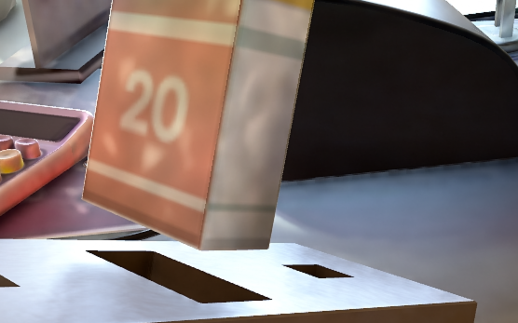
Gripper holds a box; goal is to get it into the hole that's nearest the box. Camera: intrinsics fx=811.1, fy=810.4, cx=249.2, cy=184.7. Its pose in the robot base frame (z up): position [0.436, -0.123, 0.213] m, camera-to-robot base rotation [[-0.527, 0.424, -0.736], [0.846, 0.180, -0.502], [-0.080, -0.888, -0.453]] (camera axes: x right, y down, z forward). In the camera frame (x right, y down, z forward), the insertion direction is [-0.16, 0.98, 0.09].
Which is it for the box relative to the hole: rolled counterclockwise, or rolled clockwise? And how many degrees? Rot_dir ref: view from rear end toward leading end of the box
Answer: 2° counterclockwise

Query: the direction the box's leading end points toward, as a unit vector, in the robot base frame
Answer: [0.41, -0.04, -0.91]

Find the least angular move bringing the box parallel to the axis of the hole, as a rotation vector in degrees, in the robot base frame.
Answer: [2, -1, 1]

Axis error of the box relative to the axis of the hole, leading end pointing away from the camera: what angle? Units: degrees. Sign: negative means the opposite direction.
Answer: 2

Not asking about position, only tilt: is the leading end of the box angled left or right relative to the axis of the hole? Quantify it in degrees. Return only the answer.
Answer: 1° left

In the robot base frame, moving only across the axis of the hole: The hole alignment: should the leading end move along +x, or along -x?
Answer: -x

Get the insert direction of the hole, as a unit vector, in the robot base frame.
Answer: [0.44, 0.00, -0.90]

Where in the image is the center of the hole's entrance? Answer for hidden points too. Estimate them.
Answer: (173, 273)

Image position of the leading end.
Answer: (170, 223)

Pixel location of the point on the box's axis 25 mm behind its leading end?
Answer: (185, 132)

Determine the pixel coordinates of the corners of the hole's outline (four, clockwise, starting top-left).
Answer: (83, 250), (152, 250), (274, 299), (201, 303)

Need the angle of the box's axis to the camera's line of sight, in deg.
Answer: 79

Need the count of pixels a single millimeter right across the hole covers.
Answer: 3.7

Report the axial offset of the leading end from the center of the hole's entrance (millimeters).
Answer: 14.0

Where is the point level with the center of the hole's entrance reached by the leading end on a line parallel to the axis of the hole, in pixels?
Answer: (162, 274)

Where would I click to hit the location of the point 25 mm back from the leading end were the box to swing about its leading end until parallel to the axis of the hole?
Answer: (184, 131)
